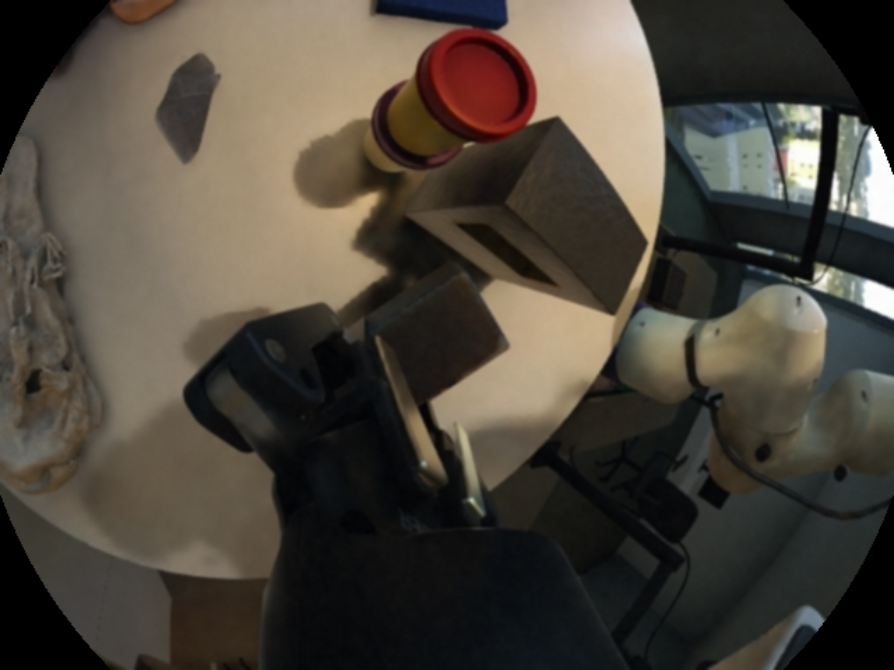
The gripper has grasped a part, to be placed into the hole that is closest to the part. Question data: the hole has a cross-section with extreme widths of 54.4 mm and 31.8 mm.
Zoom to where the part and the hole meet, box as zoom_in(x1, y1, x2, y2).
zoom_in(270, 130, 670, 530)
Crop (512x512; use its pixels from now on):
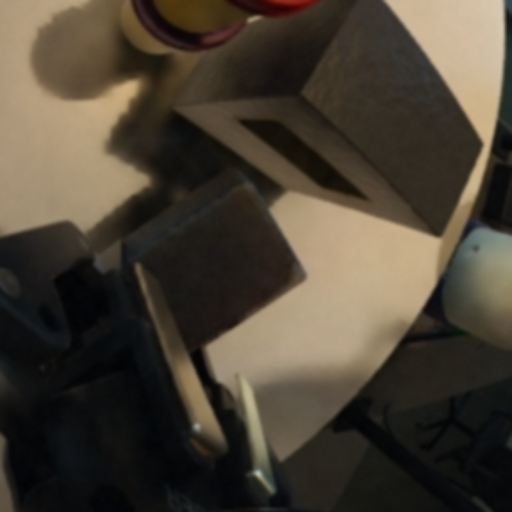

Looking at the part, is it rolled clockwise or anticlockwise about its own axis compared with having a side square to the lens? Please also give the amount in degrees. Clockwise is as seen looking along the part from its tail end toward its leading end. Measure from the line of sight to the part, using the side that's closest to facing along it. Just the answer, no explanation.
clockwise, 25°

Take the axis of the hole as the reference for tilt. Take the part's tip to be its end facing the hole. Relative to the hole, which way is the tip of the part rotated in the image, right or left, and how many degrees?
Right, 26 degrees

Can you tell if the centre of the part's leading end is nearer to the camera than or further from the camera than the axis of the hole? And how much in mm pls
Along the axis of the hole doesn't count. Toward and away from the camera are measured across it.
Unclear from this view: probably between 4.0 mm further and 16.0 mm further. A closer look or another angle would help.

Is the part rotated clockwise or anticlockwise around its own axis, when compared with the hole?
anticlockwise

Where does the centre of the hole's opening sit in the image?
[303, 159]

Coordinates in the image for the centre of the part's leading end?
[272, 220]

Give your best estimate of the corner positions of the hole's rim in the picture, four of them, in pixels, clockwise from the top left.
[235, 119], [278, 120], [369, 200], [321, 187]

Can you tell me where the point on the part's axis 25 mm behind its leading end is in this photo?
[221, 254]

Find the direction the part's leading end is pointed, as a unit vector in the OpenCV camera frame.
[0.83, -0.55, -0.05]

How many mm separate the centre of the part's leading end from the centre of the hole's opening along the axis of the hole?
27.1 mm

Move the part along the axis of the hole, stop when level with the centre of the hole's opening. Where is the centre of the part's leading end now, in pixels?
[304, 164]

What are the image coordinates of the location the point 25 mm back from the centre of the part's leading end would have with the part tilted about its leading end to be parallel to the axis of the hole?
[241, 273]
